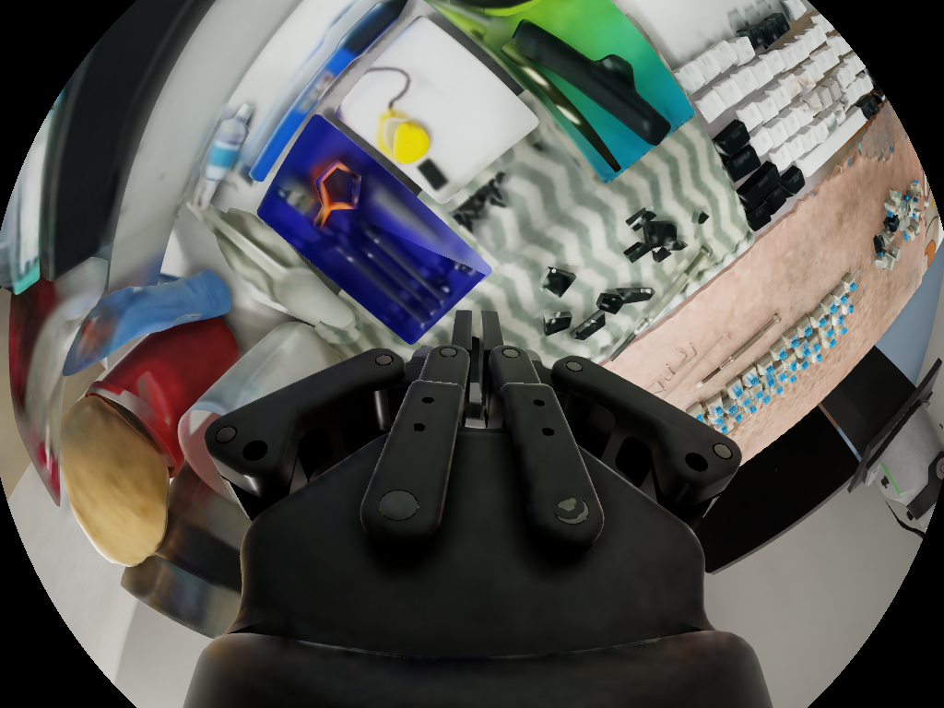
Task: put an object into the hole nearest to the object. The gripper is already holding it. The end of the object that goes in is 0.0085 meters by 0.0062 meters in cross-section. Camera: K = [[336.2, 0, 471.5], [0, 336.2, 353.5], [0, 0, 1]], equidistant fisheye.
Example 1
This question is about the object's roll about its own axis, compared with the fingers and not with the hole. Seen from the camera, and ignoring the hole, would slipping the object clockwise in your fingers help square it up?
No
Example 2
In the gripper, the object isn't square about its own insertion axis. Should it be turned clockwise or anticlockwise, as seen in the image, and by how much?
anticlockwise, 28°
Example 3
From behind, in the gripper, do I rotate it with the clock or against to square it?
against
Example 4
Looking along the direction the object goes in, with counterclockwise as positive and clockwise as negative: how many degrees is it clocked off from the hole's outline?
-26°
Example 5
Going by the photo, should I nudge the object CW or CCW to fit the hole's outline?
Nudge it 26° CCW.
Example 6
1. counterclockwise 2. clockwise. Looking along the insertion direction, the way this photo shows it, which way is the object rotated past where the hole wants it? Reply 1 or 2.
2
